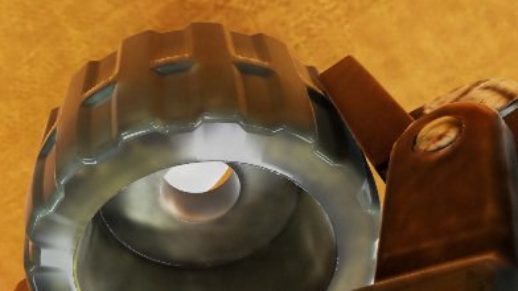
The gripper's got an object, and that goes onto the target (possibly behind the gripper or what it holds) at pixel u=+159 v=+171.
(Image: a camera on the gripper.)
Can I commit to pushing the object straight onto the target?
No. Move the object 8 mm to the left and 3 mm further from the camera. Then slide it straight on.
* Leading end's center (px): (196, 160)
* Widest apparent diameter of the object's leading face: 304 px
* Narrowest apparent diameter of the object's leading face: 248 px
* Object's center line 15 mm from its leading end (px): (201, 208)
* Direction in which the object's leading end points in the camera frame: [-0.08, -0.48, 0.87]
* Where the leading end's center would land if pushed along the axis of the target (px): (196, 157)
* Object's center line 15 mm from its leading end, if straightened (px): (200, 207)
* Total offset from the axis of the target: 8 mm
